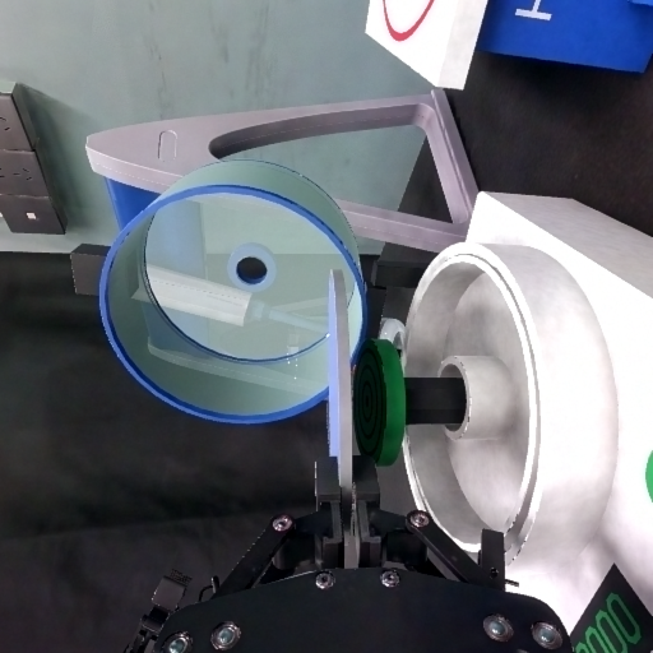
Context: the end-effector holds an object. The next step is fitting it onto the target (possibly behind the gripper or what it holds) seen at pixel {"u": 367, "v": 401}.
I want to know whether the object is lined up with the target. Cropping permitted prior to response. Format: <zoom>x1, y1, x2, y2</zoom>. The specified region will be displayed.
<zoom>80, 180, 470, 570</zoom>
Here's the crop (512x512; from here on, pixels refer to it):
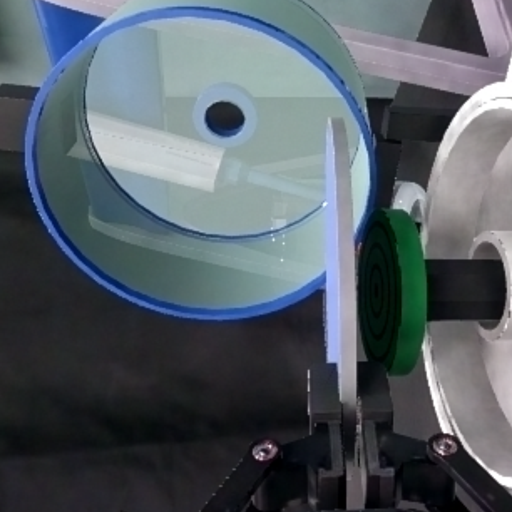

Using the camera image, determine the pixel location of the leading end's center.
(343, 290)

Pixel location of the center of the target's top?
(376, 291)

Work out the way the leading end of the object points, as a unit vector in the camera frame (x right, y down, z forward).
[1.00, -0.01, 0.02]

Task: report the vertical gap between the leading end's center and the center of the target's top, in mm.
11.8 mm

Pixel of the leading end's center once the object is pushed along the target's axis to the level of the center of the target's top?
(379, 290)

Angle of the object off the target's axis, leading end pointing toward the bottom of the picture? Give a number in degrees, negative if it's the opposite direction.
-1

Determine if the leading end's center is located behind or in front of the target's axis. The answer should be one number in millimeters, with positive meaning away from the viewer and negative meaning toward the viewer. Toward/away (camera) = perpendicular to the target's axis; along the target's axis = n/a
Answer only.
-4.1

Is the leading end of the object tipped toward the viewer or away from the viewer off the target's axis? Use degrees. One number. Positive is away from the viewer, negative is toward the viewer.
-9

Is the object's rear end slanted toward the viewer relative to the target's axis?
No
